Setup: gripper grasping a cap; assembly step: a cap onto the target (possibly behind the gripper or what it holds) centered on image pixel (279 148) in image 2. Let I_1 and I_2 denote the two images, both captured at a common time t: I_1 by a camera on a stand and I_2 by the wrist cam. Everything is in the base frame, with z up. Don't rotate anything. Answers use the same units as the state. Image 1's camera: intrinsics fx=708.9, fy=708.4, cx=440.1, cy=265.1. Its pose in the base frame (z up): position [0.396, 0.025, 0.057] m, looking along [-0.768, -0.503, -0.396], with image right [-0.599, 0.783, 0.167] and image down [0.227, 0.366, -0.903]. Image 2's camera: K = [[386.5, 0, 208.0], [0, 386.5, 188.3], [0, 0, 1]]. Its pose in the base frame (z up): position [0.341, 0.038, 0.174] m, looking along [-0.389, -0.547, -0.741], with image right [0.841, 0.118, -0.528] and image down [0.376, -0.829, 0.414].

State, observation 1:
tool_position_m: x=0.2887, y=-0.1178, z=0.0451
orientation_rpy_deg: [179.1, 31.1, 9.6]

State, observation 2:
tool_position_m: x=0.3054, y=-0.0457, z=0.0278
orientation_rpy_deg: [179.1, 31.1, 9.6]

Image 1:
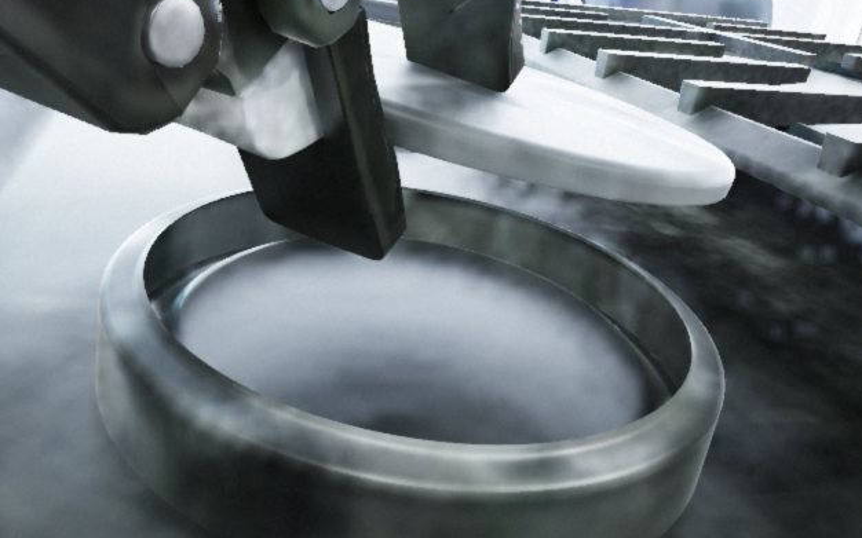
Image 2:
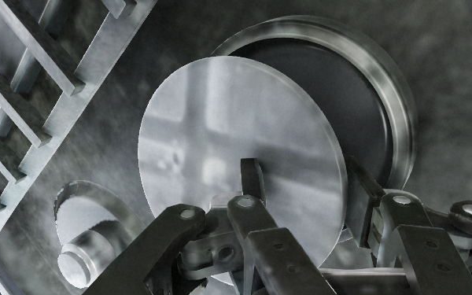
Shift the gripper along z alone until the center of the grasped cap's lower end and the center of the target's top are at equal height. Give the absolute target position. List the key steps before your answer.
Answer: Now at x=0.3054, y=-0.0457, z=0.0278
Move by x=0.0000, y=0.0000, z=-0.0347
x: 0.3054 + 0.0000 = 0.3054
y: -0.0457 + 0.0000 = -0.0457
z: 0.0278 - 0.0347 = -0.0069
Final answer: x=0.3054, y=-0.0457, z=-0.0069
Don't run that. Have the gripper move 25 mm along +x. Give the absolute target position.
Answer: x=0.3304, y=-0.0457, z=0.0278
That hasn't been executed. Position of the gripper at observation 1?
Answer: x=0.2887, y=-0.1178, z=0.0451
